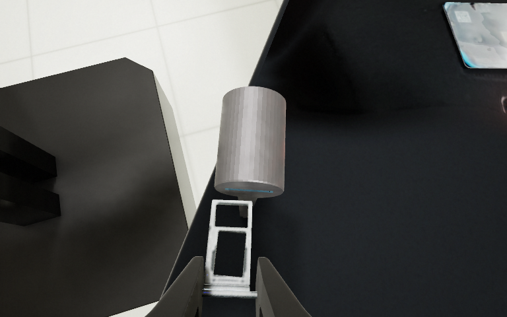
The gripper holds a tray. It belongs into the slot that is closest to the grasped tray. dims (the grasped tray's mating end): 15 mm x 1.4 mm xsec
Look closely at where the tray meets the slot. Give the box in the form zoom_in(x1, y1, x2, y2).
zoom_in(160, 107, 370, 317)
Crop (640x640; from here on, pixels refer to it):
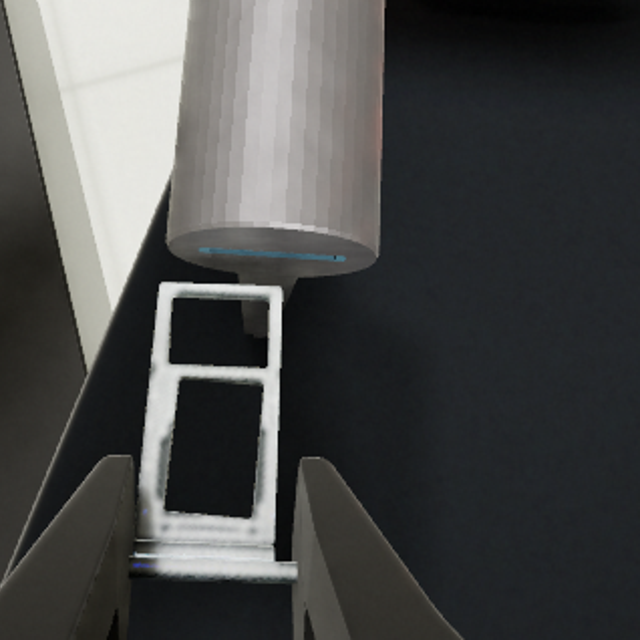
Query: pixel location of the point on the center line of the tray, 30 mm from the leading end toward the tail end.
(206, 553)
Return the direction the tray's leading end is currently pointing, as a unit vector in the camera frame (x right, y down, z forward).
[0.02, -0.89, 0.45]
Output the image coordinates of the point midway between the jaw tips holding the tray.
(215, 501)
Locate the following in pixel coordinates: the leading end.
(221, 284)
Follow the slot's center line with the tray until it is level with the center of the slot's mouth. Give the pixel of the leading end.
(224, 245)
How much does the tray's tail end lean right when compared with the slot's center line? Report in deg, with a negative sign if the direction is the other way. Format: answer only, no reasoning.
+1
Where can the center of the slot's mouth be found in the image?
(272, 254)
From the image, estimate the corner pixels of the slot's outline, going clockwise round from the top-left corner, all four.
(208, 248), (336, 256), (334, 260), (208, 252)
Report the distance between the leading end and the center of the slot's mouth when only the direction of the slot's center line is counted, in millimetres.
5 mm
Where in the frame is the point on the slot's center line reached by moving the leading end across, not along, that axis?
(269, 292)
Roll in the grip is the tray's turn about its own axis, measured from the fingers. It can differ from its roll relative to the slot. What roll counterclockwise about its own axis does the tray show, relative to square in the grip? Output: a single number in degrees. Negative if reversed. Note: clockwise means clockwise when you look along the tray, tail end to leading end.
0
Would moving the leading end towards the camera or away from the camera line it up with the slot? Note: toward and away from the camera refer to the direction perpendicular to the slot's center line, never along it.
away
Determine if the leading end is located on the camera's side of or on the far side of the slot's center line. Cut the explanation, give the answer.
camera's side
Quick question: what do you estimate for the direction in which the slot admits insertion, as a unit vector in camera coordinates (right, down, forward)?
[0.05, -0.94, 0.33]
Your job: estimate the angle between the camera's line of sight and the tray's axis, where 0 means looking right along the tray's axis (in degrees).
71 degrees
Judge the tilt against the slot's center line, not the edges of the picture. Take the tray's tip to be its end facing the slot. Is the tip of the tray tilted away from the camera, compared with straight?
Yes
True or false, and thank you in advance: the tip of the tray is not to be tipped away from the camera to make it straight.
True
